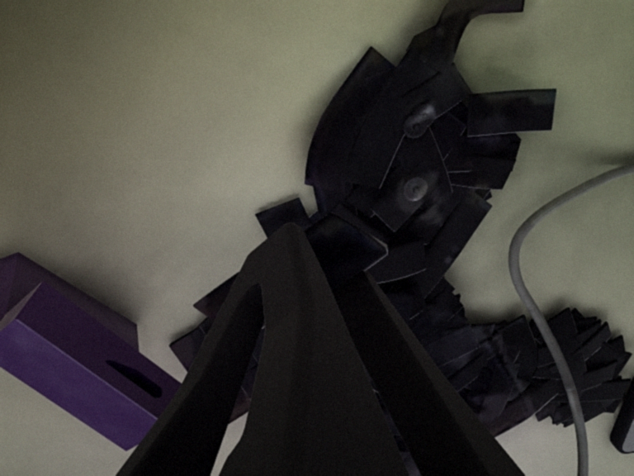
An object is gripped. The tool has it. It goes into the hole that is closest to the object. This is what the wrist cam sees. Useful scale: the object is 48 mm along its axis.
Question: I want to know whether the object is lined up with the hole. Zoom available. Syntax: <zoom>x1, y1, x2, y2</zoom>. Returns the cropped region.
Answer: <zoom>10, 86, 400, 476</zoom>
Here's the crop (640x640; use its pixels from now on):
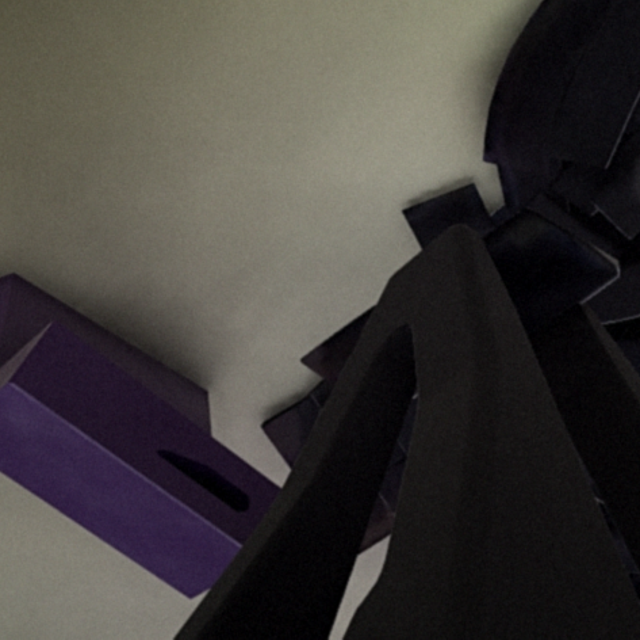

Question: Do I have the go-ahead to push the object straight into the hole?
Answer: Not yet. Tilt the object's rear end 3° to the far side, pivoting on its leading end. Move the object 2.9 mm to the near side. Then guide it straight in.
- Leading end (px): (341, 389)
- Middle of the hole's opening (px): (205, 475)
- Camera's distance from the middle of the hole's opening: 18.0 cm

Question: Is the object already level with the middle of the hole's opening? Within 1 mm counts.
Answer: No
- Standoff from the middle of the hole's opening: 31.0 mm
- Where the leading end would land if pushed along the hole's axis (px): (218, 469)
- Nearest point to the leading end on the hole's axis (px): (328, 395)
